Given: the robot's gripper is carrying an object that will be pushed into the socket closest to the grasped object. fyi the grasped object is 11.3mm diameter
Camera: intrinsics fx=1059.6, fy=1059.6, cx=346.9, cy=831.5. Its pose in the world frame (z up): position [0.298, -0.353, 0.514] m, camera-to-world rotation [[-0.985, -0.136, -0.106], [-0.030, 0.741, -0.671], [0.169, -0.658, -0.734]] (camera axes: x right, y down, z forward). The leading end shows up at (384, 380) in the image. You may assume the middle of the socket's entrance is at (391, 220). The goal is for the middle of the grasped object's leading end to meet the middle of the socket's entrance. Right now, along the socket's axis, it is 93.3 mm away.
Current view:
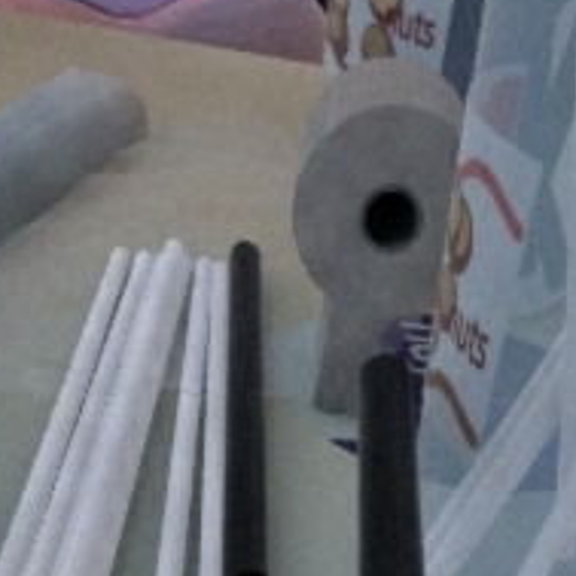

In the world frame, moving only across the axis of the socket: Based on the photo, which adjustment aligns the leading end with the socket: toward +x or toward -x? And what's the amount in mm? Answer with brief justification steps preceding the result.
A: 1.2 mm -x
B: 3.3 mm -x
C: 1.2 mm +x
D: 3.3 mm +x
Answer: Move to the right ≈ 3.4 mm, along [-0.97, -0.02, 0.25]
Move away from the viewer ≈ 0.2 mm, along [-0.25, -0.01, -0.97]
x: 3.4 × -0.97 + 0.2 × -0.25 = -3.3 mm
So: B

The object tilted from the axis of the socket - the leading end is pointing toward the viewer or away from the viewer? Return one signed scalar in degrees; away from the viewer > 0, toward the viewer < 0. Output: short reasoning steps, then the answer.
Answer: If it were straight, the object would be seen about 25° from end-on
It's seen about 27° from end-on
Its back end leans 27 - 25 = 2° away from the viewer, so its leading end points toward the viewer
So: -2

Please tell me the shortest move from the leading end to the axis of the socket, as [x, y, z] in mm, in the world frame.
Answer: [-3.3, -0.1, 0.6]

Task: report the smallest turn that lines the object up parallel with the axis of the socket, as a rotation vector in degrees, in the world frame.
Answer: [2, 0, 0]

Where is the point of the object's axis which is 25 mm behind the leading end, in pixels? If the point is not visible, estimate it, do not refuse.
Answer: (387, 444)

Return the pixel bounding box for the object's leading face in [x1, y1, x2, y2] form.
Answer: [357, 353, 411, 405]

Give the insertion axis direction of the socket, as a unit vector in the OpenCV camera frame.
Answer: [0.01, -0.74, 0.67]

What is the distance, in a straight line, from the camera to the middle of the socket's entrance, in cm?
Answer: 32.8 cm

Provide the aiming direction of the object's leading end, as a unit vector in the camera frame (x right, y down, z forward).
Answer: [0.01, -0.77, 0.64]

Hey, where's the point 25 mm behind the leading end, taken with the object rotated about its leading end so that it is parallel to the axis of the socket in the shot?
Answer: (387, 439)

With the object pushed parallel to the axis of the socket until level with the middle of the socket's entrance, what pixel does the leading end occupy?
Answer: (378, 220)
